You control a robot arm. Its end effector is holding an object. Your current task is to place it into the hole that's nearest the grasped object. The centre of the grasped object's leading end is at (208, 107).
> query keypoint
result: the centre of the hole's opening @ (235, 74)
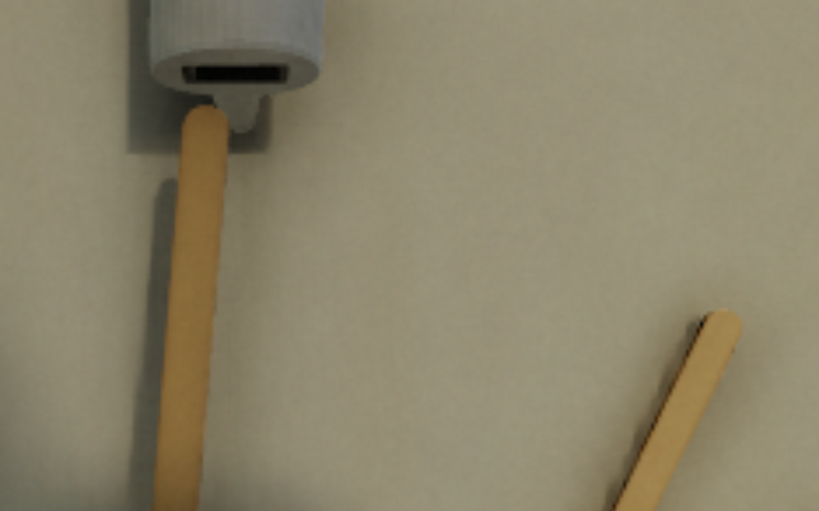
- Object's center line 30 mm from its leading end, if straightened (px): (202, 407)
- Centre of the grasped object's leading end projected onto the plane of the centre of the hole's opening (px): (208, 75)
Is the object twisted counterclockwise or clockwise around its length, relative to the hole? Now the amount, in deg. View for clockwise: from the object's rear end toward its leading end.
Can't tell exactly from this view: somewhere between 19° clockwise and 15° counterclockwise. A closer look or another angle would help.
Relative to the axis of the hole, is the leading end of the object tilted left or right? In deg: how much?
Right, 4°
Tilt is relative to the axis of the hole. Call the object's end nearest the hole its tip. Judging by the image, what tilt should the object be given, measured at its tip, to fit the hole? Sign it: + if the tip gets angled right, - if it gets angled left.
-4°
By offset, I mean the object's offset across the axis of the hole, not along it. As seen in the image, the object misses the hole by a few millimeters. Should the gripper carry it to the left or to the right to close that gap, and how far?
To the right, 2.7 mm
